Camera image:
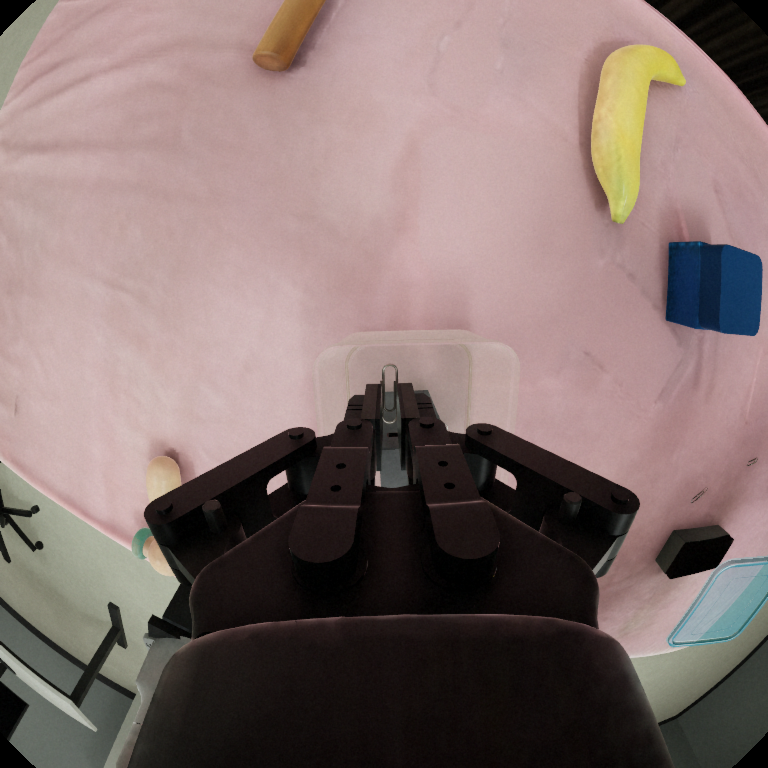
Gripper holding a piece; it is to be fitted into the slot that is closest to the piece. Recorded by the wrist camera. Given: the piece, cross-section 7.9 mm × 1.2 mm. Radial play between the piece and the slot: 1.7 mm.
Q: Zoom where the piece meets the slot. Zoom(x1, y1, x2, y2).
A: zoom(320, 350, 460, 490)
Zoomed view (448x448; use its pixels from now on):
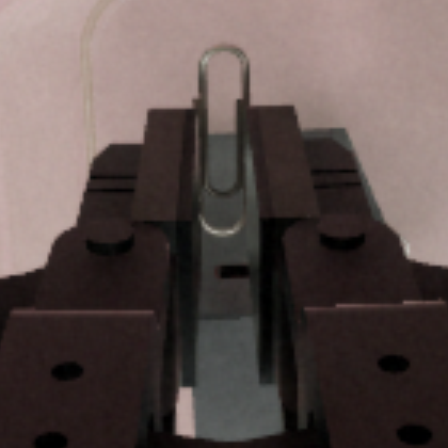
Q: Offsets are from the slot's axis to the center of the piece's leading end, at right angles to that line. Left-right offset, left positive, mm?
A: 4.4 mm
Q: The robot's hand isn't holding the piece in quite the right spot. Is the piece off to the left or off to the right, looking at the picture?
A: It's off to the left.
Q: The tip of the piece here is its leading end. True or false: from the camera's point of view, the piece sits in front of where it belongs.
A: True
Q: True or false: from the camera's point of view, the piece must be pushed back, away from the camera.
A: True
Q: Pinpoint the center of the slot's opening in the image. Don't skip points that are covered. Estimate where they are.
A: (254, 270)
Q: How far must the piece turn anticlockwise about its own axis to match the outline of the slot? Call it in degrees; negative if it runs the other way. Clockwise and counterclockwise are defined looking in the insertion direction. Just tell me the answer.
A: -2
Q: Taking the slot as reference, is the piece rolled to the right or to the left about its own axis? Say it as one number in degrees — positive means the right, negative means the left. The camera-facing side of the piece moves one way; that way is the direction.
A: 2
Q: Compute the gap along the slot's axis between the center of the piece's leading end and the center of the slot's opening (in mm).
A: 9.2 mm
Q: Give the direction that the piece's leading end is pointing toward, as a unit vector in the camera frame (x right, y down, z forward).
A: [0.02, 0.95, 0.32]
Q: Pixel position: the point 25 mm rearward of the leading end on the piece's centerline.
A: (220, 68)
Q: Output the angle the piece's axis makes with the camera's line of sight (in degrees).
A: 65 degrees
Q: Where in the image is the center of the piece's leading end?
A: (223, 235)
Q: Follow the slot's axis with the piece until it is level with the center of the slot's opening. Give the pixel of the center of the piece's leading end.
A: (225, 293)
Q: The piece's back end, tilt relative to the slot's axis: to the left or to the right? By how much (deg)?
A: right, 1 degree
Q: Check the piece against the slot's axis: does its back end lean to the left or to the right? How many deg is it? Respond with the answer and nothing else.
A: right, 1 degree
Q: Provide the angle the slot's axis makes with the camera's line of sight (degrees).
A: 65 degrees
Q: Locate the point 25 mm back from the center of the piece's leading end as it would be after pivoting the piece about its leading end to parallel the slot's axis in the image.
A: (217, 67)
